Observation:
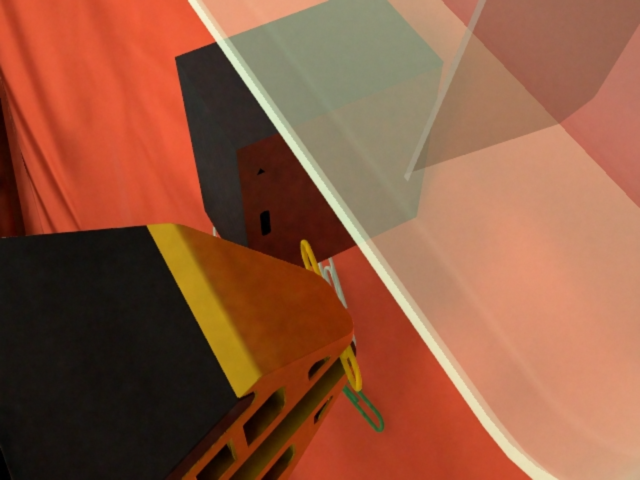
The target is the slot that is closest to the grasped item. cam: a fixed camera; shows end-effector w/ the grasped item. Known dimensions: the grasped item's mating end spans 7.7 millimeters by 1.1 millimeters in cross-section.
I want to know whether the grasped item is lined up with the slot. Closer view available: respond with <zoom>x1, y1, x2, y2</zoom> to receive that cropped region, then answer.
<zoom>240, 190, 350, 300</zoom>
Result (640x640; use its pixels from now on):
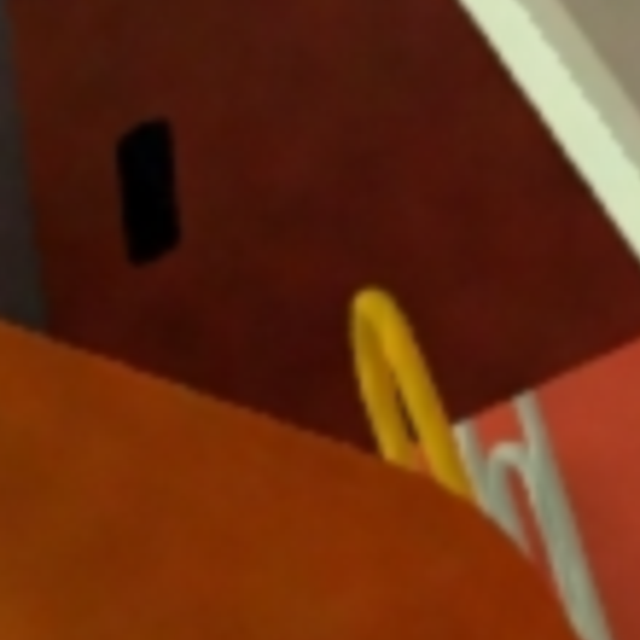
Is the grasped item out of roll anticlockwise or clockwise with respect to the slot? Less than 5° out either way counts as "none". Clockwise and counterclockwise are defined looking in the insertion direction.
none
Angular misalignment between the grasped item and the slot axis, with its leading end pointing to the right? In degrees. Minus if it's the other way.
10
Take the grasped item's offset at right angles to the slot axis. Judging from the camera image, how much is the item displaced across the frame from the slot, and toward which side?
4.3 mm toward the right
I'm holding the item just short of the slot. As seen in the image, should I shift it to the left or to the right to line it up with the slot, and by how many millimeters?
To the left, 4.3 mm
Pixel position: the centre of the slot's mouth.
(148, 193)
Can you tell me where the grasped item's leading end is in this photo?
(361, 306)
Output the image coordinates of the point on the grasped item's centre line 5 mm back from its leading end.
(405, 416)
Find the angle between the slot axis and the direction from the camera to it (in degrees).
58
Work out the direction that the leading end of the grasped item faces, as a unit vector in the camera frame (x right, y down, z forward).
[-0.33, -0.79, 0.52]
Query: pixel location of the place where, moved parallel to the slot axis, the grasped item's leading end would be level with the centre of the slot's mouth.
(254, 144)
